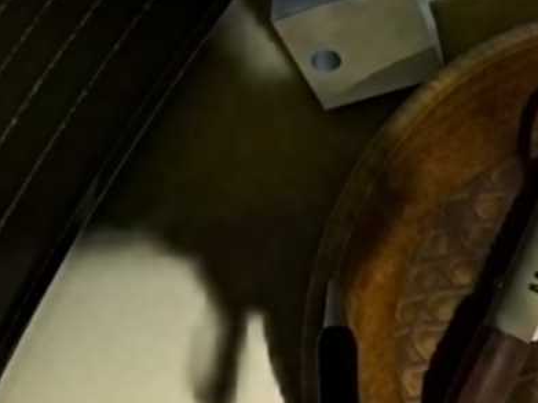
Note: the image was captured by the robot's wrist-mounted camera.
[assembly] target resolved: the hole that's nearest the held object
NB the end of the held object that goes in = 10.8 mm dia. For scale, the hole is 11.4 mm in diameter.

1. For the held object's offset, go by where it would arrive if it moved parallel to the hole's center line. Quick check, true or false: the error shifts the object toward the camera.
True

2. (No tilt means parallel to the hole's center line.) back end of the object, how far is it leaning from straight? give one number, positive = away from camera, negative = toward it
-4°
